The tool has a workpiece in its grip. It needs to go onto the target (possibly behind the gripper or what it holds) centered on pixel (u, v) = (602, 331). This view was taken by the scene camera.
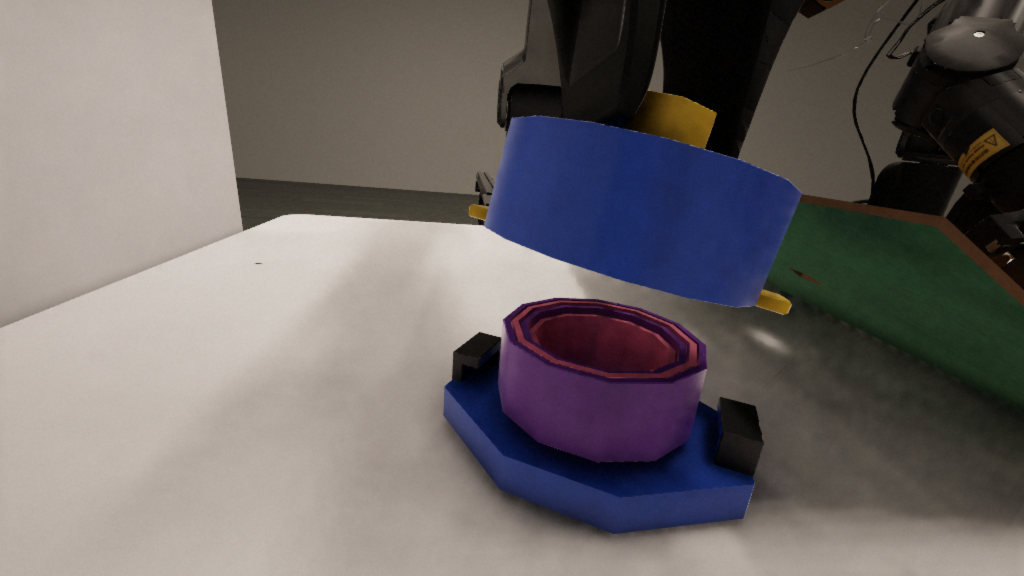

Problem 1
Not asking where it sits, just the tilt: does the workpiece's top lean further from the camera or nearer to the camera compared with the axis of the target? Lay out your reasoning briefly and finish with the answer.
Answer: If it were straight, the workpiece would be seen about 77° from end-on
It's seen about 84° from end-on
Its top leans 84 - 77 = 7° further from the camera, so its leading end points nearer to the camera
So: Further
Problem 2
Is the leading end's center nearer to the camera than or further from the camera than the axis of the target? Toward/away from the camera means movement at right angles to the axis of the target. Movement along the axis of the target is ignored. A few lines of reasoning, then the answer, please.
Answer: Leading end at (611, 258), target at (602, 331)
Gap along the axis ≈ 26.2 mm
Pushed straight on, it lands at (597, 346)
Its miss has a component of 15.6 px nearer to the camera
Scale that way ≈ 1.32 px/mm
Offset = 15.6 / 1.32 = 11.8 mm
So: Nearer
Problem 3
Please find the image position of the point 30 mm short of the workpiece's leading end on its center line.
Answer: (648, 146)
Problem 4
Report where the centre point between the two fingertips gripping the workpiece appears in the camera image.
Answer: (655, 150)
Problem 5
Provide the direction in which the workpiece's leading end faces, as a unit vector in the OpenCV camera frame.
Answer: [-0.26, 0.94, 0.22]
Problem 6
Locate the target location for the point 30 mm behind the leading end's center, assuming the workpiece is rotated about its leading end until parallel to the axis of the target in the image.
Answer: (630, 141)
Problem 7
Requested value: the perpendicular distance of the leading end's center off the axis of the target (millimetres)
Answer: 11.9 mm
